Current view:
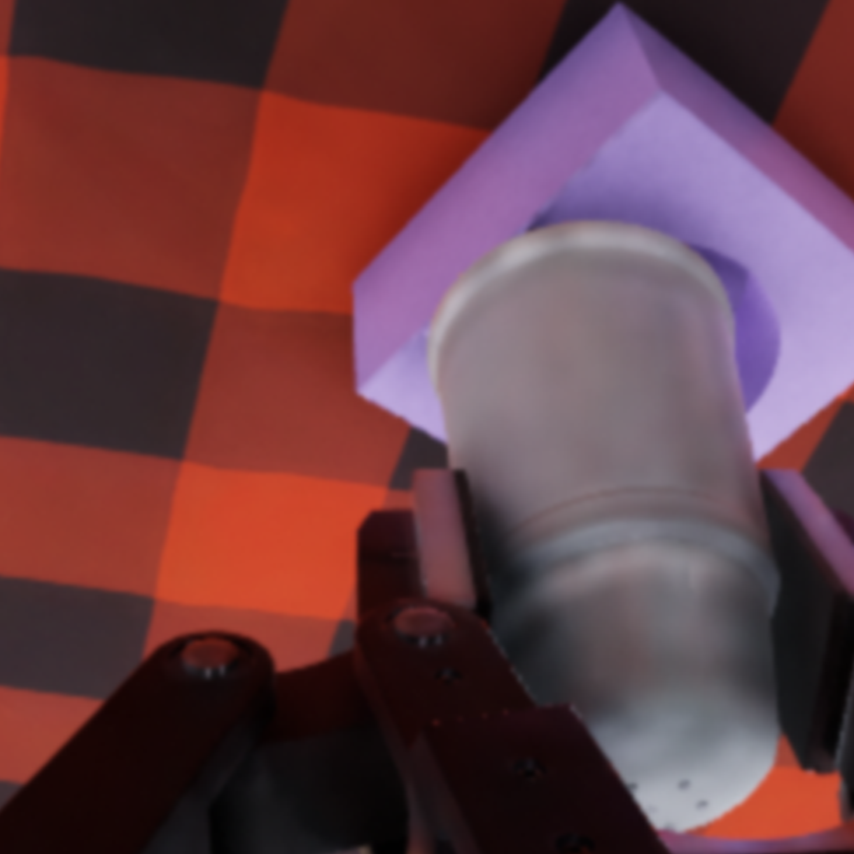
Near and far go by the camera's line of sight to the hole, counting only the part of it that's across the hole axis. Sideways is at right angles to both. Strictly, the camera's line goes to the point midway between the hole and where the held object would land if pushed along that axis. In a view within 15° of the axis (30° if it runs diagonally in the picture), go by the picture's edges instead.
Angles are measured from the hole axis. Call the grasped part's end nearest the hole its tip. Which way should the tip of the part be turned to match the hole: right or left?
Left
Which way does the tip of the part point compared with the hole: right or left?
Right
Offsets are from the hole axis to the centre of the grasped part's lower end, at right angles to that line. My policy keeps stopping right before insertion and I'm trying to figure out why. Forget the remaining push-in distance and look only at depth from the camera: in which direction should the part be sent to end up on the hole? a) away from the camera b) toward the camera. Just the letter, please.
a
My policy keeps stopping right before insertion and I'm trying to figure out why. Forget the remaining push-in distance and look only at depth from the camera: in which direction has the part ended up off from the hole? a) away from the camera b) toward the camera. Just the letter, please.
b
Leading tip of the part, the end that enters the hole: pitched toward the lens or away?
Toward the lens
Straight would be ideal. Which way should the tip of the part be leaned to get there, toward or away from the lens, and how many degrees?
Away from the lens, 3.8°
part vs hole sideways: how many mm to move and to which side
8.3 mm, right
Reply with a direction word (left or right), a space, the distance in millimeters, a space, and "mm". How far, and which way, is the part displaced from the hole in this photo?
left 8.3 mm
